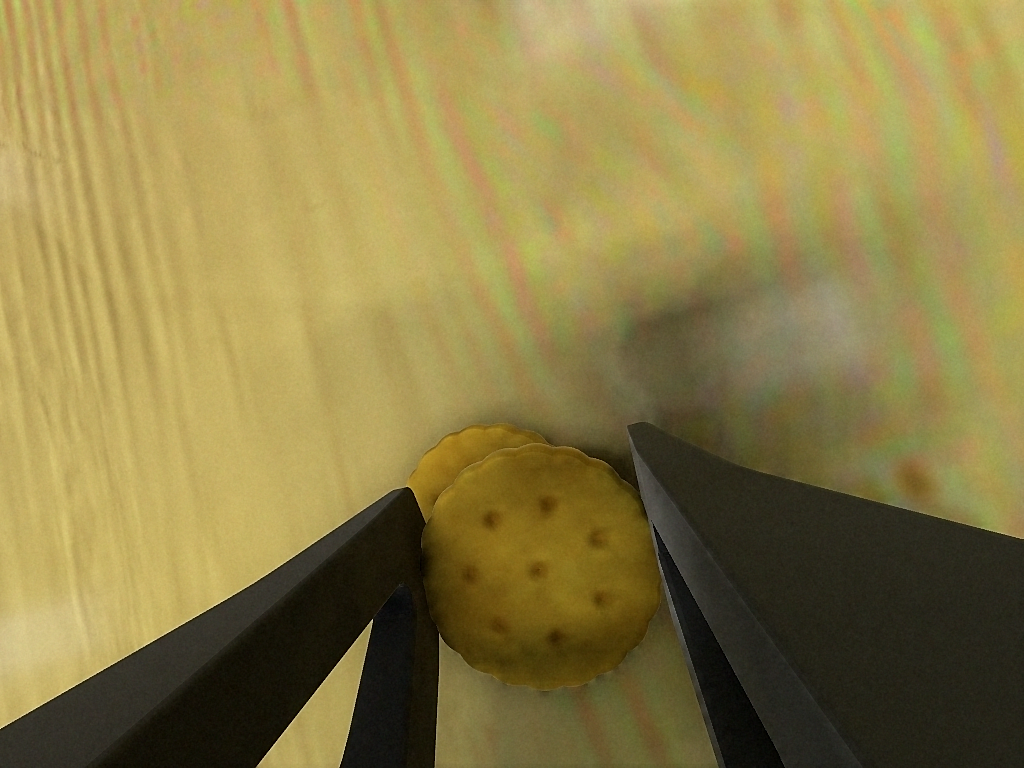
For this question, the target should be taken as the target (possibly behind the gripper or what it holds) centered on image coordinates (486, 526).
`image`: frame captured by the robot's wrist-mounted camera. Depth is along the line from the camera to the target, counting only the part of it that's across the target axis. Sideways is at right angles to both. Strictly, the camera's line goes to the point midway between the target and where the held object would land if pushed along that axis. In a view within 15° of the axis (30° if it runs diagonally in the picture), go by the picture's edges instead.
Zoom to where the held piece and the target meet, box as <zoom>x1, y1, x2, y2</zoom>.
<zoom>310, 158, 920, 768</zoom>
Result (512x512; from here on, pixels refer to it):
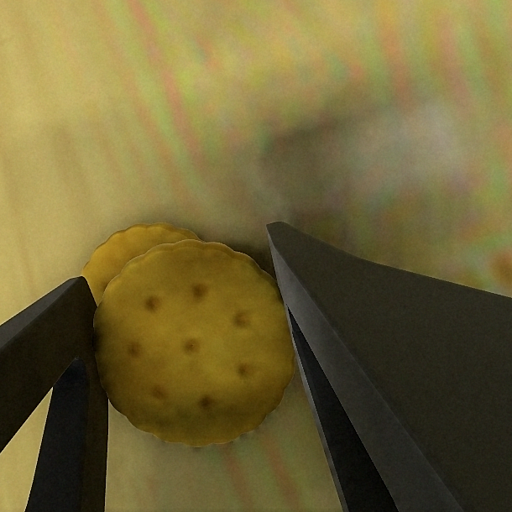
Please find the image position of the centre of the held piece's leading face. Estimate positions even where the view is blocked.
(193, 336)
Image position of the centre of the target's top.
(148, 309)
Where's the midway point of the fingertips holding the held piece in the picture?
(182, 281)
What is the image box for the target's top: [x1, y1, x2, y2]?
[74, 224, 230, 394]
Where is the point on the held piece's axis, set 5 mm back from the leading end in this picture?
(192, 345)
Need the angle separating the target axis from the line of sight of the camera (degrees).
24°
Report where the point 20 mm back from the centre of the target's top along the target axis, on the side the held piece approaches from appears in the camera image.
(103, 329)
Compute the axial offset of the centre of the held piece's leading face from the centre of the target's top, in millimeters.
9.6 mm
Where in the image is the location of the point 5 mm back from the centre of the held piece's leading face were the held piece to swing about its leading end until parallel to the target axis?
(185, 343)
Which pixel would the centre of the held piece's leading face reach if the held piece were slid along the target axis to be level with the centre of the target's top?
(208, 325)
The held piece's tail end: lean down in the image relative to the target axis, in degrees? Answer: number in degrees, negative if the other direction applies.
11
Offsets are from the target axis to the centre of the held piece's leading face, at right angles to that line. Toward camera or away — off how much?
9.4 mm toward the camera.
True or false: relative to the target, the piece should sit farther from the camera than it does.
True
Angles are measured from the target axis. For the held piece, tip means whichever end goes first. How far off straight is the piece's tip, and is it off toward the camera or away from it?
10°, away from the camera
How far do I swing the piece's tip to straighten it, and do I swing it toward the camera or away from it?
10°, toward the camera
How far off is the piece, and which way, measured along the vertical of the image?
8.5 mm toward the bottom
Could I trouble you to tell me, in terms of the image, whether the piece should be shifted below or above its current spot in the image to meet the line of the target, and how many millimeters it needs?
Above, 8.5 mm
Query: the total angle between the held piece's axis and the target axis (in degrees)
15°
